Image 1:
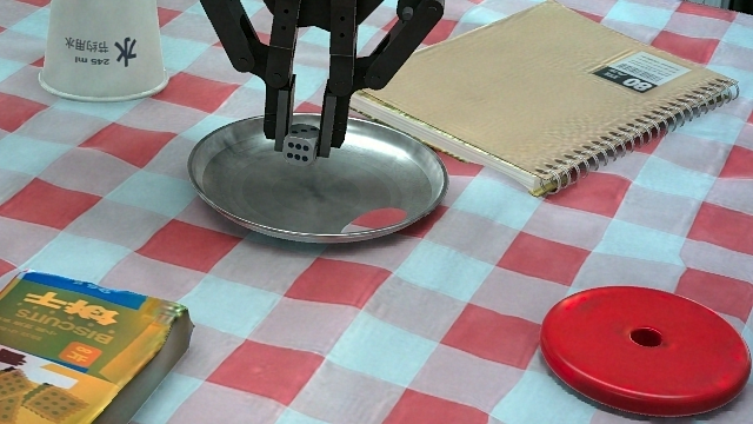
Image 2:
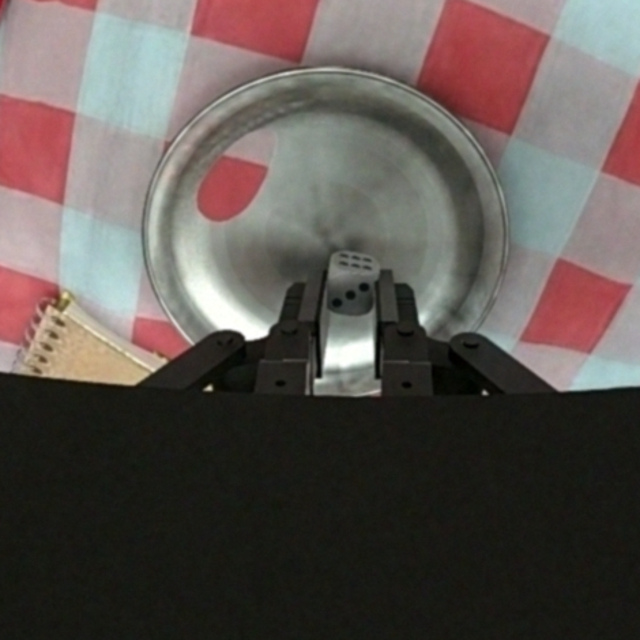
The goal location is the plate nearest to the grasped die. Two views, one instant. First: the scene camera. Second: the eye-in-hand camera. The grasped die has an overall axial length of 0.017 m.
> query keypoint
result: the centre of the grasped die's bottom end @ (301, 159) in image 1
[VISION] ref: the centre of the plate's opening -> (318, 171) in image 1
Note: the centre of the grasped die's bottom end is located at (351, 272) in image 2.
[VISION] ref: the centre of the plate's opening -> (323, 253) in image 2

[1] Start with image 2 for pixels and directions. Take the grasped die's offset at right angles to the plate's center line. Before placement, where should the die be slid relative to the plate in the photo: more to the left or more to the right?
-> It should be slid more to the left.
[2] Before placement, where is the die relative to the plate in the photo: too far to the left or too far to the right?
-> It's too far to the right.
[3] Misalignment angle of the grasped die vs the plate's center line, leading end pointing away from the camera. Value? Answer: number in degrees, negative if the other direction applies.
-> 0
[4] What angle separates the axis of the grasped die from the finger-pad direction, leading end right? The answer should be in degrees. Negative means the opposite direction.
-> 0
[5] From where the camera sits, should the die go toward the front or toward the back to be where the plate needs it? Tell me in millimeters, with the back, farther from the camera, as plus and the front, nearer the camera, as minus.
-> -6 mm
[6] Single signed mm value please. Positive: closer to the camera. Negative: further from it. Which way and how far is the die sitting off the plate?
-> -6
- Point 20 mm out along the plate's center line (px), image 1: (321, 137)
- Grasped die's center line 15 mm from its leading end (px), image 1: (303, 134)
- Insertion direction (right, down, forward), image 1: [-0.08, 0.87, 0.48]
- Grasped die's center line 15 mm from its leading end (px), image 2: (350, 292)
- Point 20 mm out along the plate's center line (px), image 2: (321, 279)
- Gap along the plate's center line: 3 mm
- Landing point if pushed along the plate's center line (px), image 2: (351, 268)
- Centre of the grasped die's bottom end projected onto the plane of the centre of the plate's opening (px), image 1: (301, 164)
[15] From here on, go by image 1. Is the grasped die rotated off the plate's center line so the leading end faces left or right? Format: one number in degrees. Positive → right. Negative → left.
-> -1
